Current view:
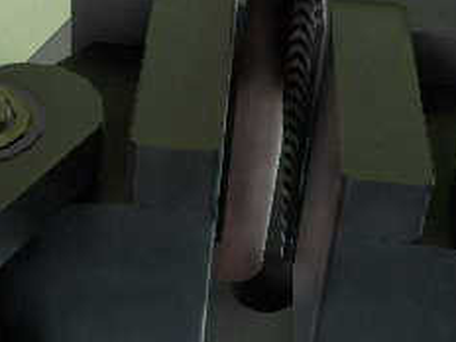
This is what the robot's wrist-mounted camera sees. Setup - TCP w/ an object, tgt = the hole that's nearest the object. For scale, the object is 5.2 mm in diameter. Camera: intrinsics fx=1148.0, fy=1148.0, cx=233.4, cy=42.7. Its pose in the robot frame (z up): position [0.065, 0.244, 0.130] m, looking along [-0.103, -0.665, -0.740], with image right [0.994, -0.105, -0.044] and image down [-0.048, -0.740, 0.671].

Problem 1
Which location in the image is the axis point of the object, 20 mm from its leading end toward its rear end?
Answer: [257, 58]
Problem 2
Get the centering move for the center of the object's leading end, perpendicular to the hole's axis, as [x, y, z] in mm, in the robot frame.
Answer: [3.0, -0.3, 0.9]
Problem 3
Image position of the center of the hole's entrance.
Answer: [266, 281]
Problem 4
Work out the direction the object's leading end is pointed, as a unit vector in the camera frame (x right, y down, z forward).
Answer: [-0.10, 0.82, 0.56]
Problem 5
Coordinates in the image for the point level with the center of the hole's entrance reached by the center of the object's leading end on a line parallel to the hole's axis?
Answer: [230, 271]
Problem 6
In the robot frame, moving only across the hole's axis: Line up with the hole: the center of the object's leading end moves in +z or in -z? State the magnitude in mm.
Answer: +z, 1 mm
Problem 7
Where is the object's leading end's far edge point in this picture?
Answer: [230, 235]
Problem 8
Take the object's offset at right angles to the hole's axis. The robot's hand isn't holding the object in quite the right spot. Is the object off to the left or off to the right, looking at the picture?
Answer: It's off to the left.
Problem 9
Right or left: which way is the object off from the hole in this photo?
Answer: It's off to the left.
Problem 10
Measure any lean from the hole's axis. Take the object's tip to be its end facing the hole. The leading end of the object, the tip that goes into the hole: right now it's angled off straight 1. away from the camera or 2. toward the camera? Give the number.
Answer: 2
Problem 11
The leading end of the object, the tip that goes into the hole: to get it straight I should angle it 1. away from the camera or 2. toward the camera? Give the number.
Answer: 1
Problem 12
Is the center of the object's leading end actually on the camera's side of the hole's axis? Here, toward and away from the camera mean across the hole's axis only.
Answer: No
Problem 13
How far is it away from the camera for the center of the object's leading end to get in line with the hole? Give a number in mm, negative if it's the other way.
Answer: -1
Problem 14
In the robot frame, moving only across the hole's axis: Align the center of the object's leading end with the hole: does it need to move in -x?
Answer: No
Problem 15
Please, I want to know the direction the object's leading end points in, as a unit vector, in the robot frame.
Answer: [-0.20, -0.97, 0.14]
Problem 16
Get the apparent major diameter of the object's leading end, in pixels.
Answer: 65 px
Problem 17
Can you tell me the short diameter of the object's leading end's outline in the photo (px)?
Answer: 45 px
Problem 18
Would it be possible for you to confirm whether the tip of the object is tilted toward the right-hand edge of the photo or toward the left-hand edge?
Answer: It is tilted toward the left-hand edge.
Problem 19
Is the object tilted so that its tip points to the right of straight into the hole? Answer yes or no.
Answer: no
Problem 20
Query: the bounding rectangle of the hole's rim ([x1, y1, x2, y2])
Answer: [229, 252, 303, 312]
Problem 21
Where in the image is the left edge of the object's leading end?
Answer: [198, 255]
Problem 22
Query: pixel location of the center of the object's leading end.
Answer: [230, 258]
